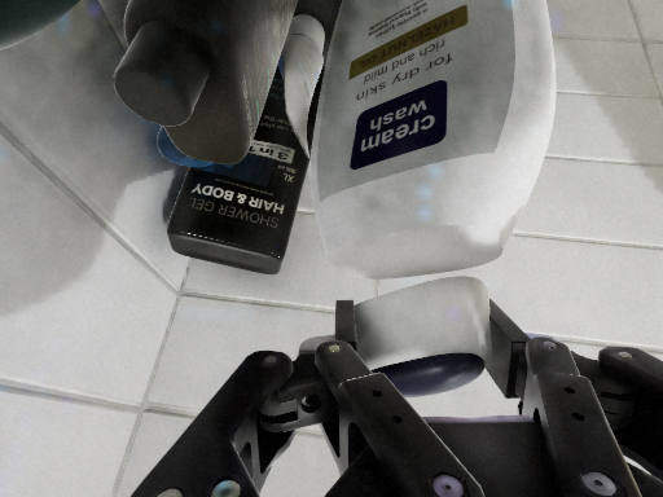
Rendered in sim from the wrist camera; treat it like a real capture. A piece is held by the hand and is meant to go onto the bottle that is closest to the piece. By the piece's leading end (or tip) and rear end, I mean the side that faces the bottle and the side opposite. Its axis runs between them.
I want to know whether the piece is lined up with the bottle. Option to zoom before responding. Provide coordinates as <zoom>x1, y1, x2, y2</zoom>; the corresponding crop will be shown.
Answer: <zoom>250, 120, 600, 470</zoom>
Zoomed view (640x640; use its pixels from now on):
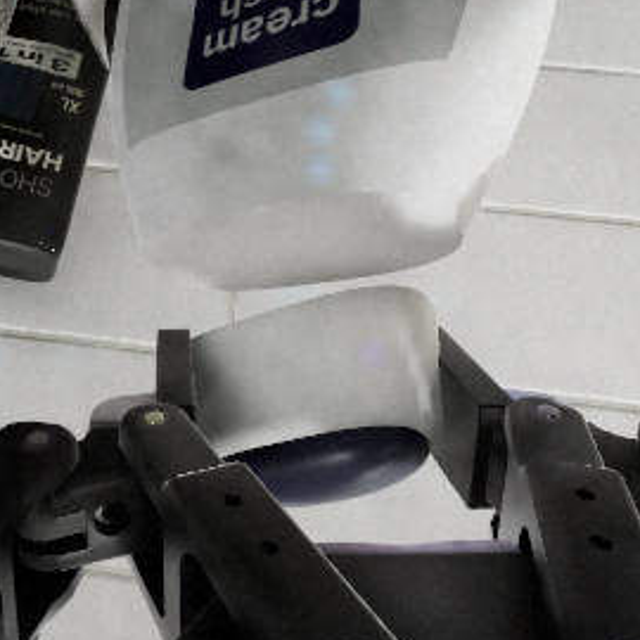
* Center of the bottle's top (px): (290, 248)
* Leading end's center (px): (297, 340)
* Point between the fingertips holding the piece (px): (292, 365)
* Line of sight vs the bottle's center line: 63°
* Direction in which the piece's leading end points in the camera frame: [-0.01, -0.82, 0.57]
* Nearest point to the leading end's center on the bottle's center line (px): (288, 281)
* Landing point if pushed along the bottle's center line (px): (298, 312)
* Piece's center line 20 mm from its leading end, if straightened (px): (293, 431)
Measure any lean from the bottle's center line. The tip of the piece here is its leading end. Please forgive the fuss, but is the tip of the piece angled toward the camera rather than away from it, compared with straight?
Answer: No
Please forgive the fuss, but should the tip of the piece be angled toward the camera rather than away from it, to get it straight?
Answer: Yes
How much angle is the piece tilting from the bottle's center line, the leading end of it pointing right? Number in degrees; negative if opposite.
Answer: -9
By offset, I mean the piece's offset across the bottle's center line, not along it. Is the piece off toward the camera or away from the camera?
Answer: away from the camera
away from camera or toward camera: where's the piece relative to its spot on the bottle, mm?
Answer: away from camera, 32 mm
